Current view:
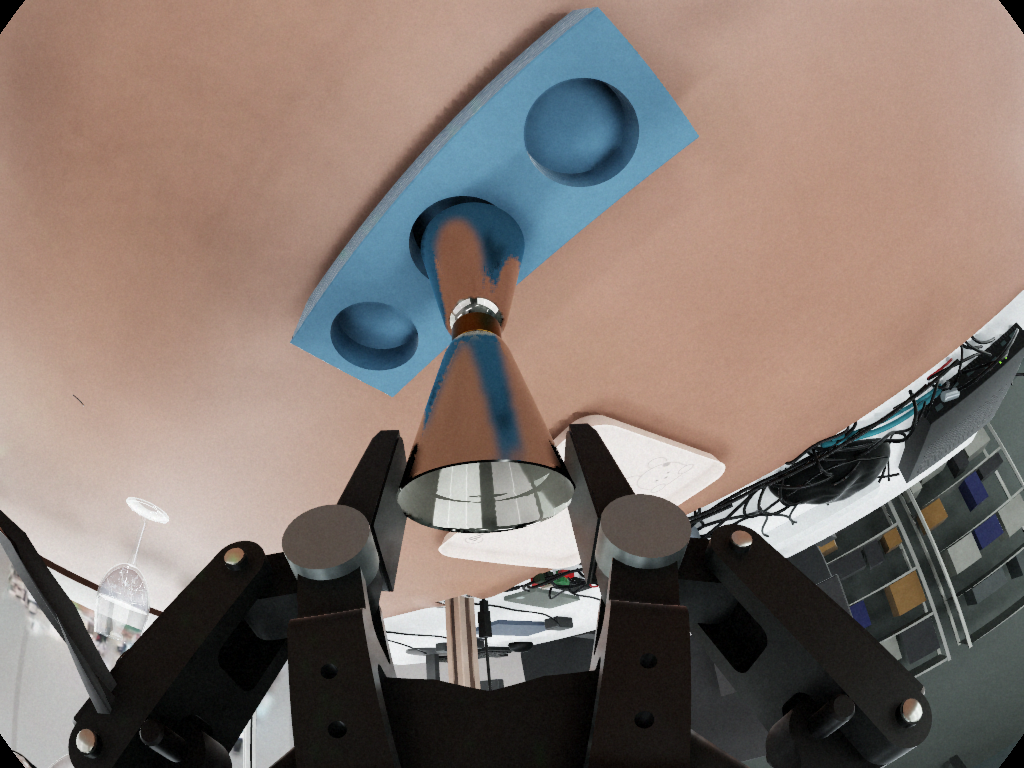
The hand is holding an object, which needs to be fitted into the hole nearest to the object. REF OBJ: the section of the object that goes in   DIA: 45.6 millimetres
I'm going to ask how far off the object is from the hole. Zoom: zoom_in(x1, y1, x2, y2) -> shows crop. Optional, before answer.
zoom_in(240, 90, 700, 550)
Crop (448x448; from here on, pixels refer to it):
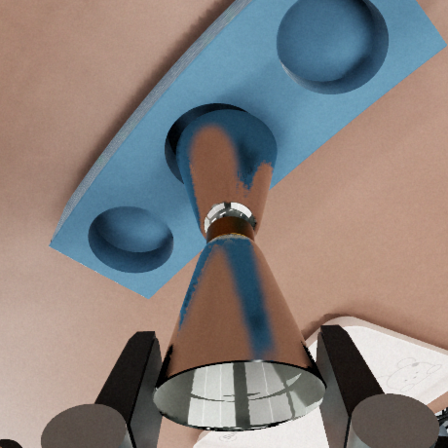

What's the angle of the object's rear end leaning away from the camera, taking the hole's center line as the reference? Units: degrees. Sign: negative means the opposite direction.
4

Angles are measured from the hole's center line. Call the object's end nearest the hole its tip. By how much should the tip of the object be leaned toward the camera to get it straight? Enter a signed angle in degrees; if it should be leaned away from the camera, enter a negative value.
-4°
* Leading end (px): x=226, y=153
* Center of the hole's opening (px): x=216, y=151
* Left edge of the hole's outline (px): x=164, y=153
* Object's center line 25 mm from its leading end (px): x=227, y=186
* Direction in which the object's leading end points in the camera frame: [-0.09, -0.77, 0.63]
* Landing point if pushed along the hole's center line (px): x=226, y=150
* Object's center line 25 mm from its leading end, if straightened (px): x=228, y=183
